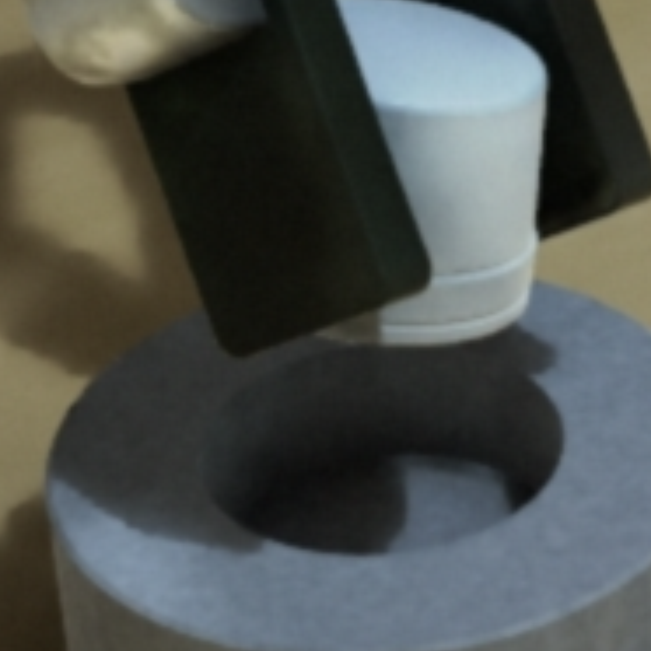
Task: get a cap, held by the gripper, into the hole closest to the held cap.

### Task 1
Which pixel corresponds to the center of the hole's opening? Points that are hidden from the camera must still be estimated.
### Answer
(380, 444)
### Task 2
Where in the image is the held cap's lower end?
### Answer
(356, 274)
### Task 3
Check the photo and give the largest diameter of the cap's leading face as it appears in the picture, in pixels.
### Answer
346 px
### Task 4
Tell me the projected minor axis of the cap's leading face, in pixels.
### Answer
133 px
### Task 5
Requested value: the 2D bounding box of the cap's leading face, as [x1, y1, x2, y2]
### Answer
[184, 205, 526, 348]
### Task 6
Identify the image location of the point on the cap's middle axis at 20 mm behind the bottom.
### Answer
(387, 77)
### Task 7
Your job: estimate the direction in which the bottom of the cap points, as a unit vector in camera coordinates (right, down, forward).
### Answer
[-0.16, 0.91, 0.38]
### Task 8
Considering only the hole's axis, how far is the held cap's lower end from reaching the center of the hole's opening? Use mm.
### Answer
21 mm
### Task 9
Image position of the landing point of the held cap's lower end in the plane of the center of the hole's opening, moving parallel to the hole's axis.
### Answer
(373, 458)
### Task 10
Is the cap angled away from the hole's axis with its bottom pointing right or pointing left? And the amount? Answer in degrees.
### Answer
Left, 13 degrees
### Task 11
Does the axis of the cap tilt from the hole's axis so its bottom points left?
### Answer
Yes
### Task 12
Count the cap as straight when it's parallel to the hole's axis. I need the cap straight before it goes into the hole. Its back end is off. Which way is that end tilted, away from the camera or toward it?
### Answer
Away from the camera.
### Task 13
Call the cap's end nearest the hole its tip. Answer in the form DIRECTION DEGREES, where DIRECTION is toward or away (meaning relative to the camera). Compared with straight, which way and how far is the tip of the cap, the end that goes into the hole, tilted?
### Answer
toward 9
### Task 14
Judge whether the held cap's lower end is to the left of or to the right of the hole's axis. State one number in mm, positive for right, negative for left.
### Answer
-1
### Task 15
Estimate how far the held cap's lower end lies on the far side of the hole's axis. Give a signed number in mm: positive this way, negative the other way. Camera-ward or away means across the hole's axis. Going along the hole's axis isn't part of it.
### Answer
-2
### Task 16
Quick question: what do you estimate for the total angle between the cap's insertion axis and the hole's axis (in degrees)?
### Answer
16 degrees
